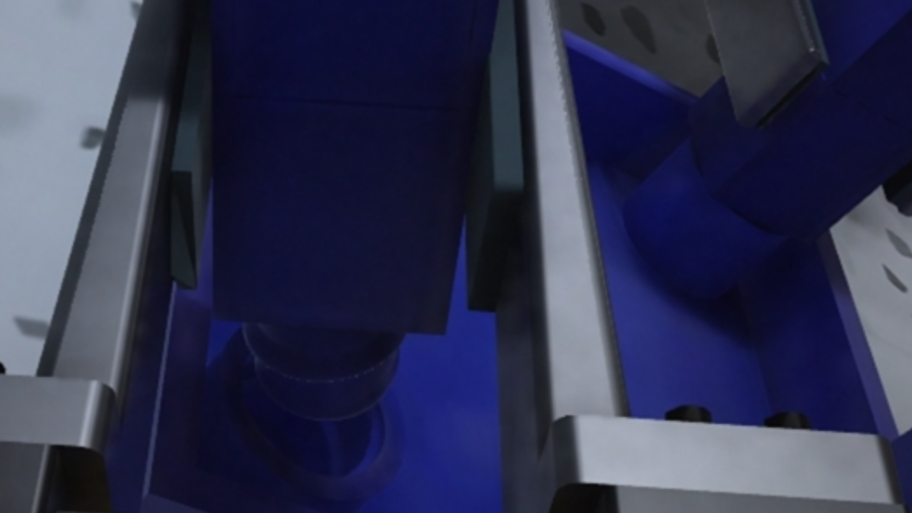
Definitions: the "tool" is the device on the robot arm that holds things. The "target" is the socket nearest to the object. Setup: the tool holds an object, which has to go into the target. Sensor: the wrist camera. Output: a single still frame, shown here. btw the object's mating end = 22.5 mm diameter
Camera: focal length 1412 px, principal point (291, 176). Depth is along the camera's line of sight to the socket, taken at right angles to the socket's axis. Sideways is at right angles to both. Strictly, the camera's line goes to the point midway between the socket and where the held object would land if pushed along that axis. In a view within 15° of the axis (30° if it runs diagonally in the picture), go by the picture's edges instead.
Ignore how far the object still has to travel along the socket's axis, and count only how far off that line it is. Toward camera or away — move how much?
2 mm away from the camera.

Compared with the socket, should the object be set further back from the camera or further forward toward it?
Further back

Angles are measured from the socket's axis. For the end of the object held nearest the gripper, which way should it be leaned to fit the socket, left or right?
right

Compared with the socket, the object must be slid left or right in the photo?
Right
